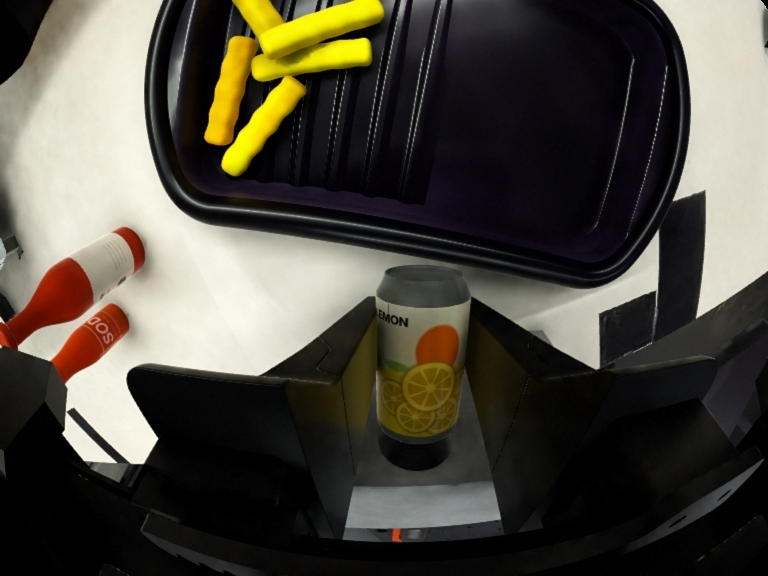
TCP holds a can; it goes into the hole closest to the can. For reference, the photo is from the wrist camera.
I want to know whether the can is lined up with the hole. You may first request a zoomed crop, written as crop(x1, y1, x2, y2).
crop(240, 160, 590, 510)
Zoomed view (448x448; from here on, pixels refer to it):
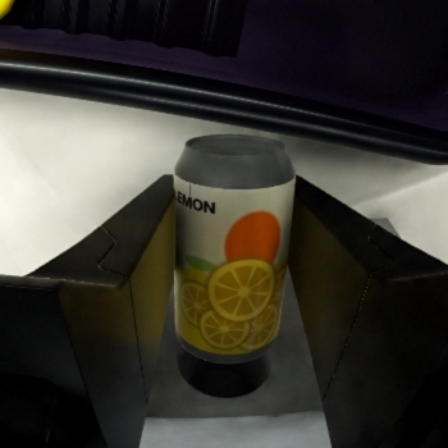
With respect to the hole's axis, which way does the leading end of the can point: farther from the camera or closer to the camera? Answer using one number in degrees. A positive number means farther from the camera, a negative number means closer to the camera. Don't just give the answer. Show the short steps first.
If it were straight, the can would be seen about 40° from end-on
It's seen about 52° from end-on
Its back end leans 52 - 40 = 12° farther from the camera, so its leading end points closer to the camera
Final answer: -12
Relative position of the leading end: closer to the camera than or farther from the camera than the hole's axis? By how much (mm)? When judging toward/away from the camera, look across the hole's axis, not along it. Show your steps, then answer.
Leading end at (226, 332), hole at (225, 357)
Gap along the axis ≈ 14.5 mm
Pushed straight in, it lands at (223, 362)
Its miss has a component of 4.8 px closer to the camera
Scale that way ≈ 2.6 px/mm
Offset = 4.8 / 2.6 = 1.8 mm
Final answer: Closer, 1.8 mm
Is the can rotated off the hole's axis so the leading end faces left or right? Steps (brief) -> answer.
Leading end at (226, 332)
50 mm back along its center line: (235, 154)
If it were straight, that would be at (242, 172)
The difference has a component of 8.9 px left
At about 4.58 px/mm, that's 8.9 / 4.58 = 1.9 mm
Its back end leans asin(1.9 / 50) = 2° that way, so its leading end points right
Final answer: Right
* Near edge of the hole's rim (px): (219, 397)
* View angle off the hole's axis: 37 deg
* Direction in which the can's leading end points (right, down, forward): [0.00, 0.97, 0.25]
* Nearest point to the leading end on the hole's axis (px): (228, 327)
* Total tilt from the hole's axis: 13 deg
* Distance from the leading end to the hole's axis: 1.9 mm
